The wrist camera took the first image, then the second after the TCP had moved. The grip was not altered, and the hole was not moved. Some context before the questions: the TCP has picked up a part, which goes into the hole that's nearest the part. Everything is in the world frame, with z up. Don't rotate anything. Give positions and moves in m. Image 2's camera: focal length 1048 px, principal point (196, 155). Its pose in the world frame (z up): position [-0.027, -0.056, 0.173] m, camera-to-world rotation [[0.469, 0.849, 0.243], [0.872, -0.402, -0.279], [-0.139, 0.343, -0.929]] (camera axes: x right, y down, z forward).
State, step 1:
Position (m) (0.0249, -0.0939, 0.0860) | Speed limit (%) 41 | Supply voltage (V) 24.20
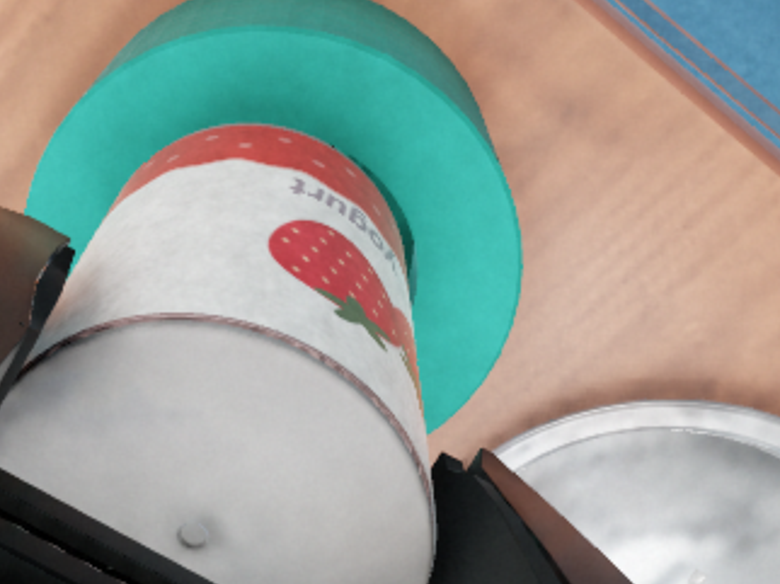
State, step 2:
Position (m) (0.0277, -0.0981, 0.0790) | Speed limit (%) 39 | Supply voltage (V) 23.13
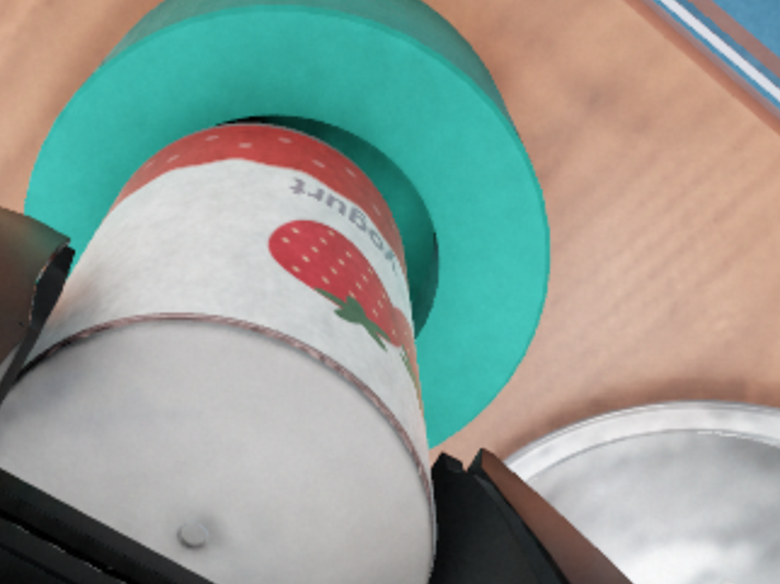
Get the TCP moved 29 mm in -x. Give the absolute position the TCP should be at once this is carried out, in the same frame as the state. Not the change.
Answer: (-0.0013, -0.0981, 0.0790)
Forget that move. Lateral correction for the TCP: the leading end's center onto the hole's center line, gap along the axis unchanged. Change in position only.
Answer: (0.0022, 0.0029, 0.0000)
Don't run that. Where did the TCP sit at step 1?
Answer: (0.0249, -0.0939, 0.0860)
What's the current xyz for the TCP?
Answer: (0.0277, -0.0981, 0.0790)
